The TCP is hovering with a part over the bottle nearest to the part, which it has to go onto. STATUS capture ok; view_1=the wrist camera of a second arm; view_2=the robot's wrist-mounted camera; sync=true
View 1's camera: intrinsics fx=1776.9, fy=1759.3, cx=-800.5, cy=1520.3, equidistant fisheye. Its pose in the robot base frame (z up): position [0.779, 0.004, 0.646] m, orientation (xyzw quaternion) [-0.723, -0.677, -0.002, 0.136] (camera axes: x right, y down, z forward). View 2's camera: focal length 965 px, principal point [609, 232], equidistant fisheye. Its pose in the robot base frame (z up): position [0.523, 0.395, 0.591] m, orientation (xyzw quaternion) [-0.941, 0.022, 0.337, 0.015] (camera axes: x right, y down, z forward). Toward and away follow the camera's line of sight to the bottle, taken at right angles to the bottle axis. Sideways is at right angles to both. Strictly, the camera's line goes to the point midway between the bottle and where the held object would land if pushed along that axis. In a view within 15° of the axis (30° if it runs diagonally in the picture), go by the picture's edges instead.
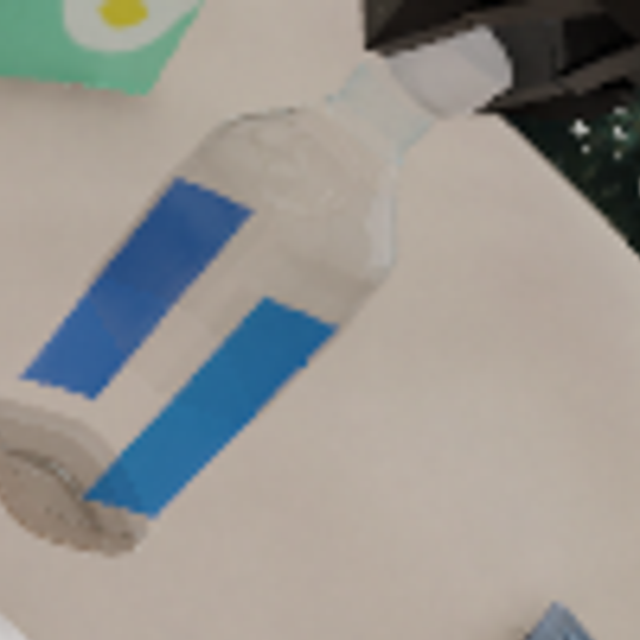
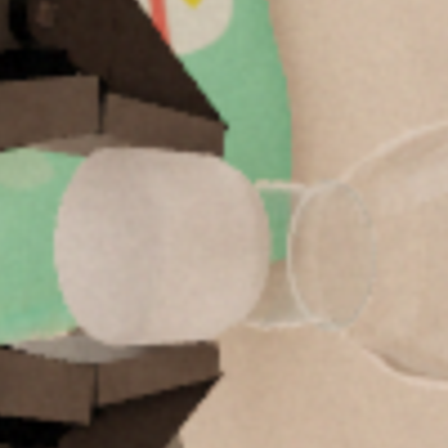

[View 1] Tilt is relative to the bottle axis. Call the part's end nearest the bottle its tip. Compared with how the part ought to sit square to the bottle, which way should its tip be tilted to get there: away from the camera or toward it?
Toward it
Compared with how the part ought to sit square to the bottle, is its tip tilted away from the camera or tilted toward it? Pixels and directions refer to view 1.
Away from the camera
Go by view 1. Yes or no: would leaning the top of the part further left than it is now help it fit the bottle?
yes
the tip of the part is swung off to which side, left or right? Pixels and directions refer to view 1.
left
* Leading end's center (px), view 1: [417, 77]
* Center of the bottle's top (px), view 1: [396, 94]
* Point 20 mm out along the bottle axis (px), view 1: [435, 50]
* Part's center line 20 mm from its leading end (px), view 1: [463, 45]
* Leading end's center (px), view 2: [214, 246]
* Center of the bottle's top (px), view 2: [256, 255]
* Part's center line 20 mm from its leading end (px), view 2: [125, 245]
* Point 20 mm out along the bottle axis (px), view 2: [156, 255]
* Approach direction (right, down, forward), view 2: [0.64, 0.01, 0.77]
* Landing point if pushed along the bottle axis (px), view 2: [256, 246]
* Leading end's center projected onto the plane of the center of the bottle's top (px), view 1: [400, 97]
